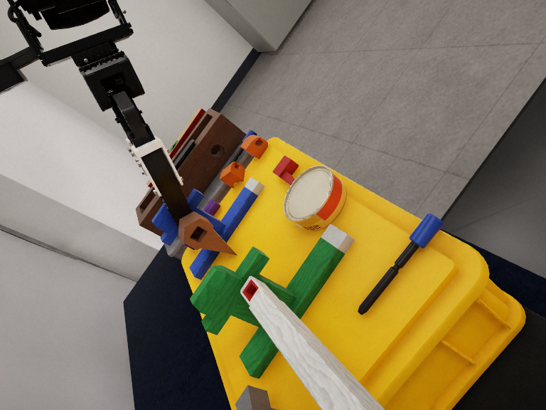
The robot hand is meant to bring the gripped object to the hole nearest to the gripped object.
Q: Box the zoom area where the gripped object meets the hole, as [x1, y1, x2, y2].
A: [130, 140, 330, 340]
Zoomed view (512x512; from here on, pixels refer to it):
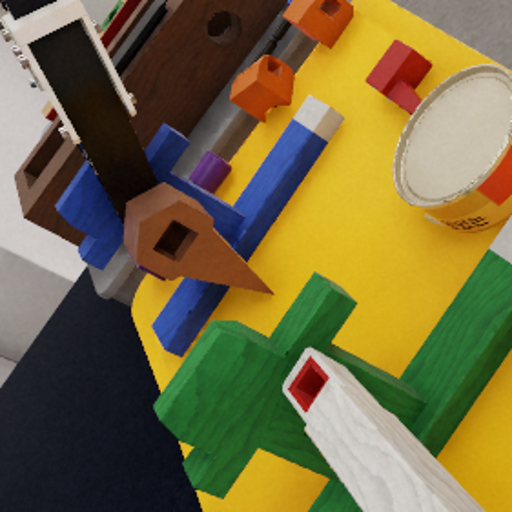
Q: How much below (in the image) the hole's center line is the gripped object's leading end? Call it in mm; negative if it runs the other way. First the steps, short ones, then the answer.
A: Leading end at (309, 373), hole at (175, 241)
Gap along the axis ≈ 174.4 mm
Pushed straight in, it lands at (177, 211)
Its miss has a component of 29.1 px toward the top of the picture
Scale that way ≈ 1.8 px/mm
Offset = 29.1 / 1.8 = 16.2 mm
Final answer: -16.2
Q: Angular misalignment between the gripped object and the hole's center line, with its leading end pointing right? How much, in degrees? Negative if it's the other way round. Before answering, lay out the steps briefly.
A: Leading end at (309, 373)
50 mm back along its center line: (361, 435)
If it were straight, that would be at (371, 449)
The difference has a component of 10.1 px left
At about 3.02 px/mm, that's 10.1 / 3.02 = 3.3 mm
Its tail end leans asin(3.3 / 50) = 4° that way, so its leading end points right
Final answer: 4
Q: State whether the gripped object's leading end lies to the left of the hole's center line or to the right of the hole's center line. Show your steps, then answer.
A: Leading end at (309, 373), hole at (175, 241)
Gap along the axis ≈ 174.4 mm
Pushed straight in, it lands at (177, 211)
Its miss has a component of 3.8 px right
Scale that way ≈ 1.93 px/mm
Offset = 3.8 / 1.93 = 2.0 mm
Final answer: right
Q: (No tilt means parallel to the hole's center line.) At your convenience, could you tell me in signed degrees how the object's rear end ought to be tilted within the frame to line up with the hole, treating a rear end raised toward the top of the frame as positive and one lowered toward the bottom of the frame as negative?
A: -7°
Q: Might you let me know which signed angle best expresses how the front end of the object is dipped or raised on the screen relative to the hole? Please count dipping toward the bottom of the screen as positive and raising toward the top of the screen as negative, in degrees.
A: +7°
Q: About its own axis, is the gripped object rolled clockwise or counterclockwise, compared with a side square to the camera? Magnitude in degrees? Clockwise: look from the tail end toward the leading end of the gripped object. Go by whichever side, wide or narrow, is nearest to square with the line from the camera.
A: 18° counterclockwise
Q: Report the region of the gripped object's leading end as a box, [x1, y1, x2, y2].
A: [281, 345, 336, 400]
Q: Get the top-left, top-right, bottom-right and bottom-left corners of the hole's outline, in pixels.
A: (172, 219), (198, 233), (178, 263), (152, 249)
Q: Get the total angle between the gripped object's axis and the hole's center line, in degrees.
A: 8
